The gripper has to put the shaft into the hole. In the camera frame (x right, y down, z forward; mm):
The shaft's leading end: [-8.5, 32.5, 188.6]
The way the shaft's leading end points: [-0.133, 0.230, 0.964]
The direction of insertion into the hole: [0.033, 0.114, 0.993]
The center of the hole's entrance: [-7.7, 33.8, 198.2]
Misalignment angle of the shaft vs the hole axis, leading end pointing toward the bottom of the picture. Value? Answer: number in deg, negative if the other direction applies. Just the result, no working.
7
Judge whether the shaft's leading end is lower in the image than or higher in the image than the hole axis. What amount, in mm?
0 mm
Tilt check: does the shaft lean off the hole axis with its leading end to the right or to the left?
Left
